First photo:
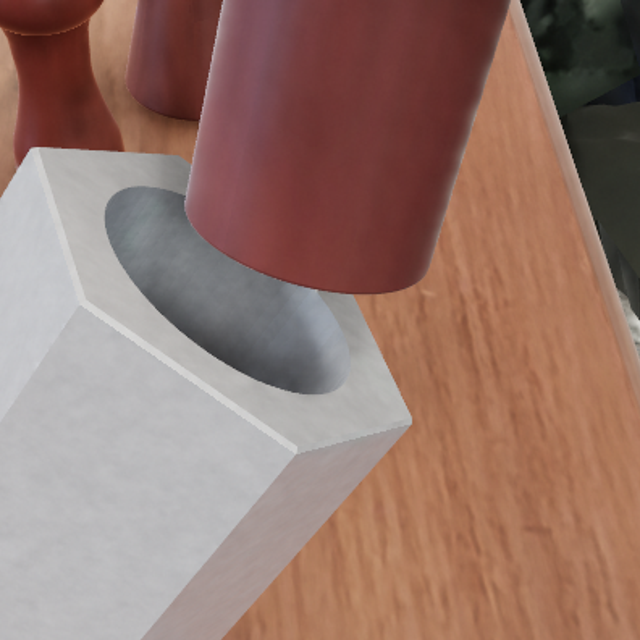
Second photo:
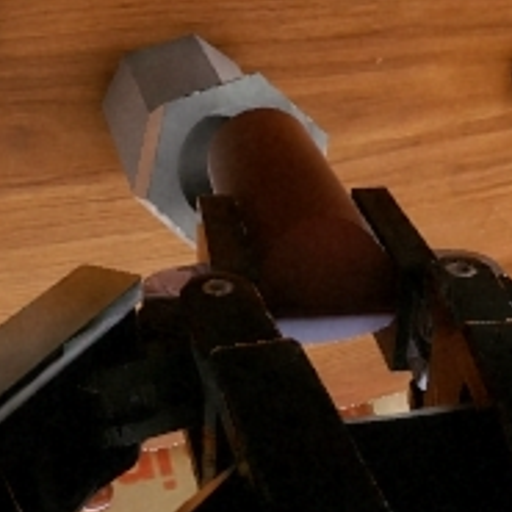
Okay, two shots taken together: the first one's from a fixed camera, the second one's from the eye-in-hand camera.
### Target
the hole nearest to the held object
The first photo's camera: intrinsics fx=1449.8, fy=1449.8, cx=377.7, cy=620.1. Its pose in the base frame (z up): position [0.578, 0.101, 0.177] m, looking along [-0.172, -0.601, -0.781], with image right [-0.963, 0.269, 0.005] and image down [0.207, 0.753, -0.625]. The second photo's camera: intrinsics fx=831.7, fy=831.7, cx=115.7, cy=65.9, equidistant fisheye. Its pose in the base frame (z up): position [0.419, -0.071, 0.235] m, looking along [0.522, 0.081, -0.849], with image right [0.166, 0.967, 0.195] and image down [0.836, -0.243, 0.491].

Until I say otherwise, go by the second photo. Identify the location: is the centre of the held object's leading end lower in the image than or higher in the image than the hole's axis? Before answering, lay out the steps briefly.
Leading end at (260, 158), hole at (239, 168)
Gap along the axis ≈ 11.5 mm
Pushed straight in, it lands at (251, 159)
Its miss has a component of 8.4 px up in the image
Scale that way ≈ 3.83 px/mm
Offset = 8.4 / 3.83 = 2.2 mm
Answer: Higher
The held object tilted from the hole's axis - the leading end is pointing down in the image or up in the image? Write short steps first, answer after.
Leading end at (260, 158)
50 mm back along its center line: (300, 249)
If it were straight, that would be at (320, 154)
The difference has a component of 96.0 px down in the image
At about 5.23 px/mm, that's 96.0 / 5.23 = 18.4 mm
Its tail end leans asin(18.4 / 50) = 22° that way, so its leading end points up in the image
Answer: Up
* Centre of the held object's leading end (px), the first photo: (308, 234)
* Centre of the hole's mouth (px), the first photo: (233, 288)
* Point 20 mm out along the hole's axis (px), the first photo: (336, 148)
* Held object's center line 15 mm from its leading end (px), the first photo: (342, 98)
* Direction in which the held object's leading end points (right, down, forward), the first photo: [-0.26, 0.76, 0.60]
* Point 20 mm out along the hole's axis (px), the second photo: (256, 167)
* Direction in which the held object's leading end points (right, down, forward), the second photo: [0.01, -0.25, 0.97]
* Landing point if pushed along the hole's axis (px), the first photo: (249, 311)
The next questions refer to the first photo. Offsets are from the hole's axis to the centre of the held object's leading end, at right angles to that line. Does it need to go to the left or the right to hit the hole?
left
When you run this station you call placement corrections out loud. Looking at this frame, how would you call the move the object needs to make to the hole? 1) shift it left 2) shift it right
1
